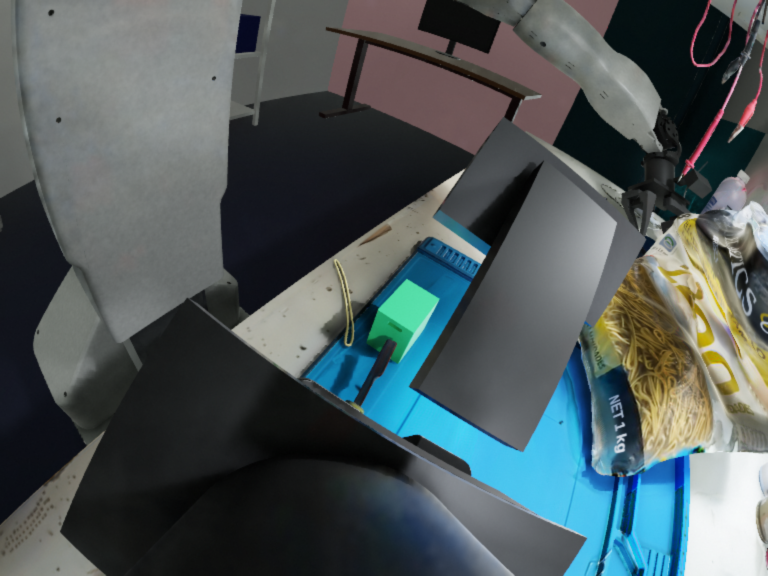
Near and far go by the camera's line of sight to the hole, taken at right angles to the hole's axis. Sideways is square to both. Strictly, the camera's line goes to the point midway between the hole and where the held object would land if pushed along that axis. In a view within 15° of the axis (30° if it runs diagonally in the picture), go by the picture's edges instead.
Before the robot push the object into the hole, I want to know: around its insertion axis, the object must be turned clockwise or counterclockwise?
Counterclockwise

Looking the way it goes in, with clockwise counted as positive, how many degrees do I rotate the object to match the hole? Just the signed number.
-11

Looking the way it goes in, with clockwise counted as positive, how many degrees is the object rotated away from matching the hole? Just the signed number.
+11

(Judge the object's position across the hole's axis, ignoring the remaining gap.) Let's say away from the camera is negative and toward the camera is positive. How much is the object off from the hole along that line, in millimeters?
-5 mm

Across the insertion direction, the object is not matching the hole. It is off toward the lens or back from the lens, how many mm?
Back from the lens, 5 mm.

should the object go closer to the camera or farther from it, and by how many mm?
closer to the camera, 5 mm

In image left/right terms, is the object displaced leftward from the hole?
No

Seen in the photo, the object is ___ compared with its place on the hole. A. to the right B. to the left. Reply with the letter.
A

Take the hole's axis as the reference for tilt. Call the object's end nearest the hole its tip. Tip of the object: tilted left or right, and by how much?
Left by 8°

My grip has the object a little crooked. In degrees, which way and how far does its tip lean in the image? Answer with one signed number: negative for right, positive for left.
8°

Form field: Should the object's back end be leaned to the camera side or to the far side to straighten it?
The back end should be leaned 6° to the camera side.

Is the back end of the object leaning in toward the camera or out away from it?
away
